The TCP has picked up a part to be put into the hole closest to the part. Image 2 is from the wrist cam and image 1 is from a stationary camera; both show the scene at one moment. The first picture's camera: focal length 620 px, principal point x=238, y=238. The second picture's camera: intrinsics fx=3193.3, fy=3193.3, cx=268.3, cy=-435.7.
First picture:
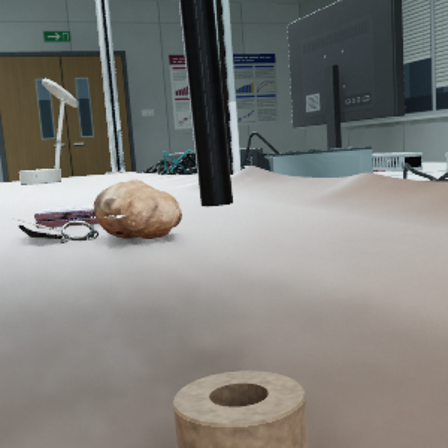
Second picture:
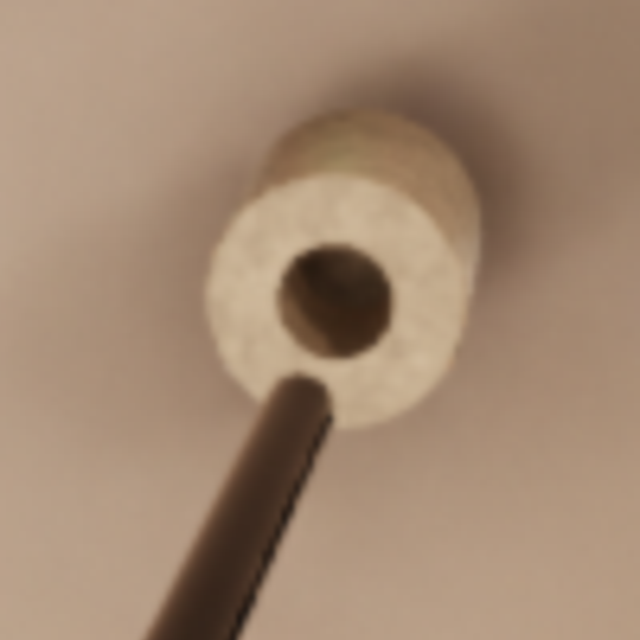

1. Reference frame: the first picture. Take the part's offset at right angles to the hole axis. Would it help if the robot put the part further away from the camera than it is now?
No
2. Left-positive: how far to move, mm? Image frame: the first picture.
-1.4 mm
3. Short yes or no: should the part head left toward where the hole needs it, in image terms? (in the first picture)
No
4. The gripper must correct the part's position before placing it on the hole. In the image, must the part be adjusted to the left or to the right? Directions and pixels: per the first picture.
To the right
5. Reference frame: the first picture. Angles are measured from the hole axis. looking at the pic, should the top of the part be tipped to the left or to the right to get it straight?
right
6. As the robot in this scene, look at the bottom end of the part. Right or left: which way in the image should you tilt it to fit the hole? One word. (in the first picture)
left
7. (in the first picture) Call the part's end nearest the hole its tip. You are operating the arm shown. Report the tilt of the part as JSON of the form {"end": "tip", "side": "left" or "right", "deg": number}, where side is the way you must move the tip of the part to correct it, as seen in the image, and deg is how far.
{"end": "tip", "side": "left", "deg": 2}
